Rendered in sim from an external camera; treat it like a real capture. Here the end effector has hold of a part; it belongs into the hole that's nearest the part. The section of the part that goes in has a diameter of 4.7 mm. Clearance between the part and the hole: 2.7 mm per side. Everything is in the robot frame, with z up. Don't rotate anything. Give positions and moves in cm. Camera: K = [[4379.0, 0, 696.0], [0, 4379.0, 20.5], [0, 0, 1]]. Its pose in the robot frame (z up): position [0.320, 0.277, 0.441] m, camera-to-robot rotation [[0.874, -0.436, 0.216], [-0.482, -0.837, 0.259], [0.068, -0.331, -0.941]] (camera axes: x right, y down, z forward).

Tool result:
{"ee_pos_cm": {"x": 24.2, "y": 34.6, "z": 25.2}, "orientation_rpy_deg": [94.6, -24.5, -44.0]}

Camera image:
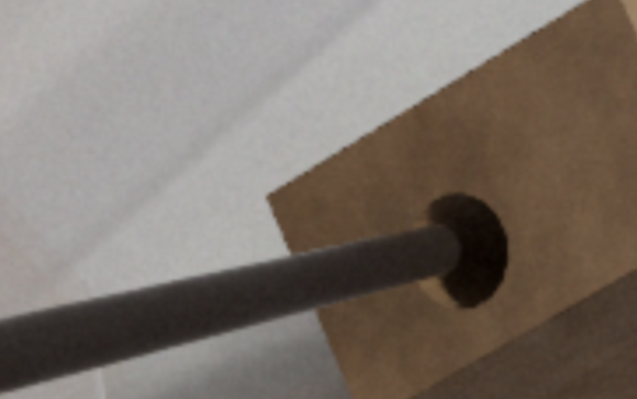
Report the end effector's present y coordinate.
34.6
